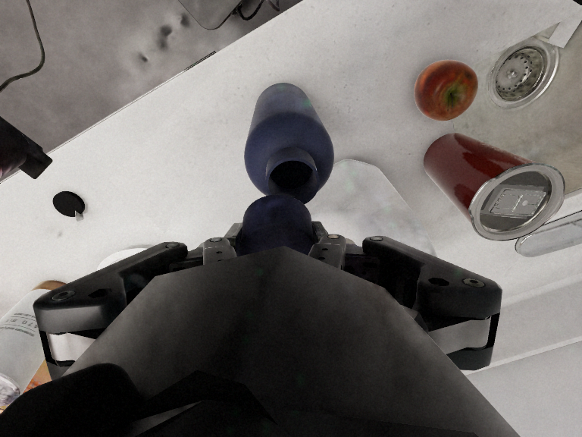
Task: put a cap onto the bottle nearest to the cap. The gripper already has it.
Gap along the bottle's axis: 0.0247 m

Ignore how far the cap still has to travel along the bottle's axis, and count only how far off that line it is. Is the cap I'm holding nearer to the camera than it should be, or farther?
It's farther than it should be.
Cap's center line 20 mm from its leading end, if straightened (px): (277, 240)
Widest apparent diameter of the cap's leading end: 68 px
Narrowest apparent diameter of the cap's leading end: 52 px
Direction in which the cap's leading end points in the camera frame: [-0.03, -0.64, 0.77]
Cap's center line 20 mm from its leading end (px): (277, 244)
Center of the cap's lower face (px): (277, 221)

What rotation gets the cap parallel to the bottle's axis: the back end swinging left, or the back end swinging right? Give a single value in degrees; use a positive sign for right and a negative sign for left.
1

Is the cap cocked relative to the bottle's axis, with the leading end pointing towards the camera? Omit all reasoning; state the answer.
Yes
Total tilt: 8°
